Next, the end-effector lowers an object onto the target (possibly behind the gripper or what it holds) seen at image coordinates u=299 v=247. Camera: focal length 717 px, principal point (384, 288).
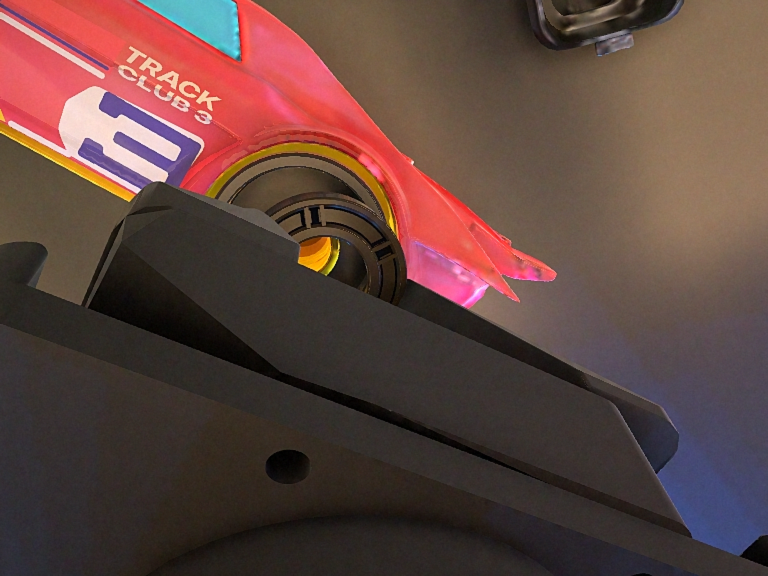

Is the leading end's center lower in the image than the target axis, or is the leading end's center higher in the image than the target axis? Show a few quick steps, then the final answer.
Leading end at (319, 271), target at (299, 247)
Gap along the axis ≈ 11.1 mm
Pushed straight on, it lands at (319, 261)
Its miss has a component of 14.9 px down in the image
Scale that way ≈ 3.9 px/mm
Offset = 14.9 / 3.9 = 3.8 mm
Answer: Lower
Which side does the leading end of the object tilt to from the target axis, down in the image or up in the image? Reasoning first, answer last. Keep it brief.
Leading end at (319, 271)
10 mm back along its center line: (324, 284)
If it were straight, that would be at (319, 281)
The difference has a component of 3.2 px down in the image
At about 4.33 px/mm, that's 3.2 / 4.33 = 0.7 mm
Its rear end leans asin(0.7 / 10) = 4° that way, so its leading end points up in the image
Answer: Up
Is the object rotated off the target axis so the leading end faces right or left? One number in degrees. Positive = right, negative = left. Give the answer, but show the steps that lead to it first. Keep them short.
Leading end at (319, 271)
10 mm back along its center line: (324, 284)
If it were straight, that would be at (319, 281)
The difference has a component of 4.6 px right
At about 4.48 px/mm, that's 4.6 / 4.48 = 1.0 mm
Its rear end leans asin(1.0 / 10) = 6° that way, so its leading end points left
Answer: -6
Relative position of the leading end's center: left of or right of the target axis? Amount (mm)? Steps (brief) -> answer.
Leading end at (319, 271), target at (299, 247)
Gap along the axis ≈ 11.1 mm
Pushed straight on, it lands at (319, 261)
Its miss has a component of 19.3 px right
Scale that way ≈ 4.0 px/mm
Offset = 19.3 / 4.0 = 4.8 mm
Answer: 4.8 mm right
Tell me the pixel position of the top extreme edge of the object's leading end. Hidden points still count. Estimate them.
(318, 190)
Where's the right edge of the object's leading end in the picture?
(398, 267)
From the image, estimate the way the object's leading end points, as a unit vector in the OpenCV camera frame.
[-0.20, -0.31, 0.93]
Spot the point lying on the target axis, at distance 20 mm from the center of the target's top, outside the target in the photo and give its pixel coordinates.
(297, 263)
